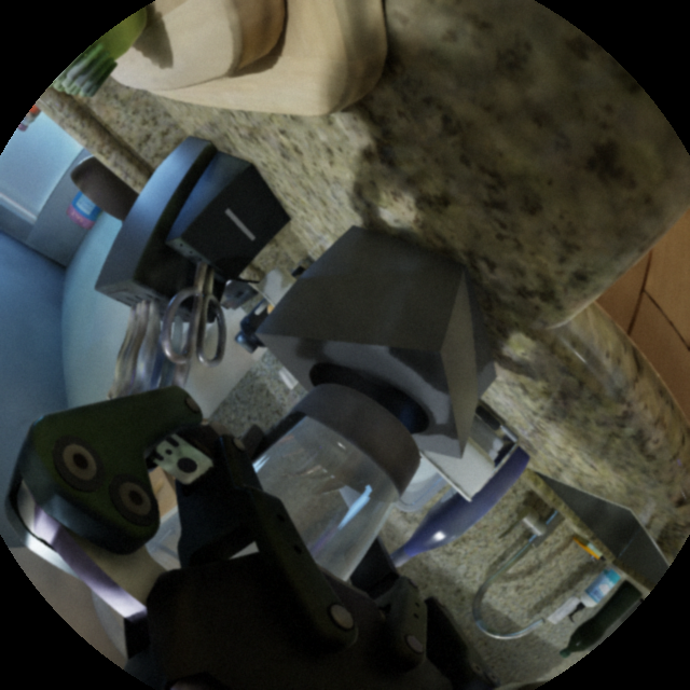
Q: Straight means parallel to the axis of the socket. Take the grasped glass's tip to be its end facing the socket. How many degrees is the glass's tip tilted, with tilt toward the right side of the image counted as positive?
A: 12°

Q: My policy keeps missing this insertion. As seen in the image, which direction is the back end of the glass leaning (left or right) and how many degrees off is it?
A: Left, 12 degrees

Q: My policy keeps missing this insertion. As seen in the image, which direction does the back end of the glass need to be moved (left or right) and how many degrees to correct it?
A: Right, 12 degrees

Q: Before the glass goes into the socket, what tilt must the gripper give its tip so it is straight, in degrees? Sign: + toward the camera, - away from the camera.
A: +9°

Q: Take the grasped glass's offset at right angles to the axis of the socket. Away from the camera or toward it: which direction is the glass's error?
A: Toward the camera.

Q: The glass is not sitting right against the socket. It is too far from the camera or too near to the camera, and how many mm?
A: Too near to the camera, by 5.8 mm.

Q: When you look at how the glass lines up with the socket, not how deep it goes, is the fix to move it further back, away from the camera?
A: Yes

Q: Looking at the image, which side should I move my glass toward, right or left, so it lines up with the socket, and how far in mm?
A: Left, 5.5 mm

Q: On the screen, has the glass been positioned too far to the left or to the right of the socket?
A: It has been positioned too far to the right.
